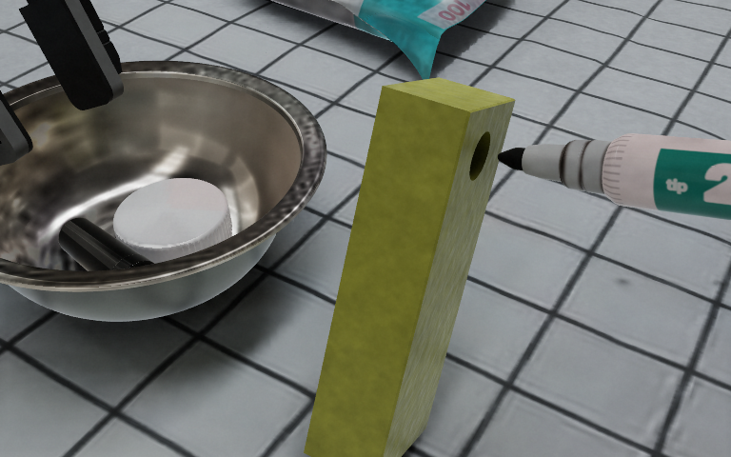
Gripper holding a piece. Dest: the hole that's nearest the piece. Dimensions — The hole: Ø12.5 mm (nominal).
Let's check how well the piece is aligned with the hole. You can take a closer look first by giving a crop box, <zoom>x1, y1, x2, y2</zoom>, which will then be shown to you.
<zoom>430, 60, 630, 260</zoom>
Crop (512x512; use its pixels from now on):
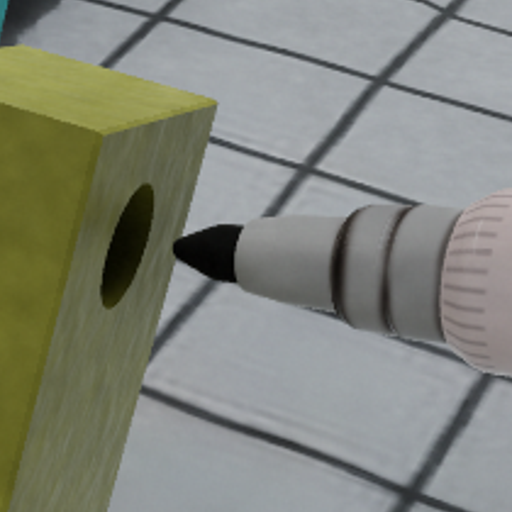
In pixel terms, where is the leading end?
(175,247)
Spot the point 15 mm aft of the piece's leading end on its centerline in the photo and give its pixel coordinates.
(321,262)
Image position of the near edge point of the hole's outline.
(110,241)
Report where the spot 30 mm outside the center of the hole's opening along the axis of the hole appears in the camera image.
(435,343)
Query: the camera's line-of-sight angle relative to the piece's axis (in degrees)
62 degrees
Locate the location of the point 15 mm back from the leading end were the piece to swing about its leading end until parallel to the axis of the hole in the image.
(325,294)
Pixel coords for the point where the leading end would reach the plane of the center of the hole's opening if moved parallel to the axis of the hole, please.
(137,236)
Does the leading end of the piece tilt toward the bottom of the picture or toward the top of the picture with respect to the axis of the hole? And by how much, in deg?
Down, 10 degrees
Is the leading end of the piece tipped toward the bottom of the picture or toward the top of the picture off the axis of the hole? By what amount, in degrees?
Down, 10 degrees
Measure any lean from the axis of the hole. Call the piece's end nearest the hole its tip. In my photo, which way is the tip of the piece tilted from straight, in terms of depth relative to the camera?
Away from the camera
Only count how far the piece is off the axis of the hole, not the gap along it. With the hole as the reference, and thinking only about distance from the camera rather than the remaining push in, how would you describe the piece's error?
Further from the camera than the target
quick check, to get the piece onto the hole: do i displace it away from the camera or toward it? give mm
toward the camera, 2.2 mm
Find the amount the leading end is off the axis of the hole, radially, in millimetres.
2.5 mm
